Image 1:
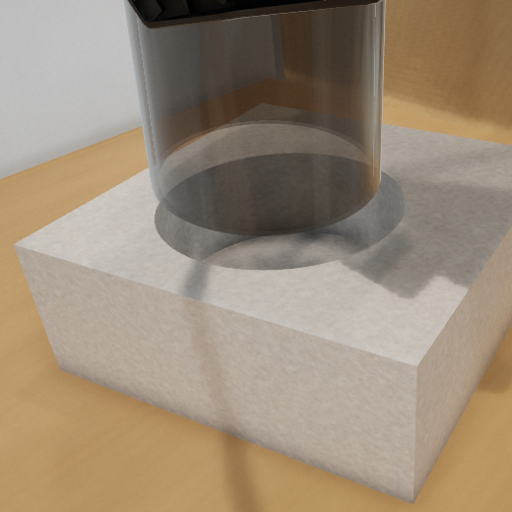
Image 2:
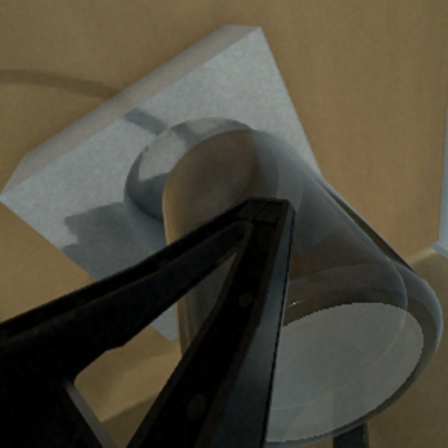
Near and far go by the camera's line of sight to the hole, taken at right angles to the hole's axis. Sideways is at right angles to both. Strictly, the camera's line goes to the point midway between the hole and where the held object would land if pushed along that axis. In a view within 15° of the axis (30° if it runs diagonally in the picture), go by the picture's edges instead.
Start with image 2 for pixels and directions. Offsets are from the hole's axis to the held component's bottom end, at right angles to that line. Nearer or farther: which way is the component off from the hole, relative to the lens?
Farther

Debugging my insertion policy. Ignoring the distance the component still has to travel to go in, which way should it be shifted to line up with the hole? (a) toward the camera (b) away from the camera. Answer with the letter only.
a

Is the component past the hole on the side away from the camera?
Yes

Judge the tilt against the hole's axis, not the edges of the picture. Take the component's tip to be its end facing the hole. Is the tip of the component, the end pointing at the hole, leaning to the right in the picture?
Yes

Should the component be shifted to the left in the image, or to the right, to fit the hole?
It should be shifted to the left.
